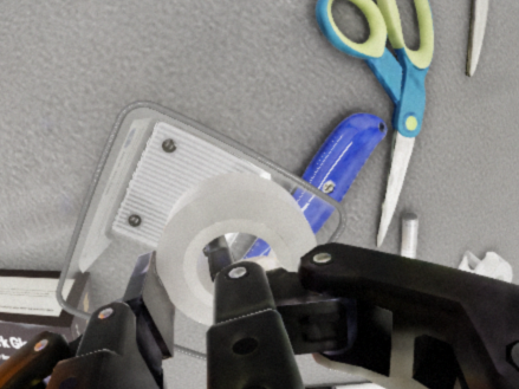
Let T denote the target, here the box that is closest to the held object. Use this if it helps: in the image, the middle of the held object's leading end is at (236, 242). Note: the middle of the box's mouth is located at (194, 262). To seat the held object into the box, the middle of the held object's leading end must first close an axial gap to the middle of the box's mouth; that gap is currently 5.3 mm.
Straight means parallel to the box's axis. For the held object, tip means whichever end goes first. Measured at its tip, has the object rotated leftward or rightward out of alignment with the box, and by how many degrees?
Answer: Rightward, 7°

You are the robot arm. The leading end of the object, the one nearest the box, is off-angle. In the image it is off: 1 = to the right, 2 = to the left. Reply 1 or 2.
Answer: 1

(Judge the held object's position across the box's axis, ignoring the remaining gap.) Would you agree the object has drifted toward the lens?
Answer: Yes

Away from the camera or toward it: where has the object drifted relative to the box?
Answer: Toward it

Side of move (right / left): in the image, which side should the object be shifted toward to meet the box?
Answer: Left
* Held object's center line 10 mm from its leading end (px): (237, 255)
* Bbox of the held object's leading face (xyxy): [164, 172, 307, 299]
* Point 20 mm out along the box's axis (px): (196, 290)
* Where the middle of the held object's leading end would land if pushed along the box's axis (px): (234, 236)
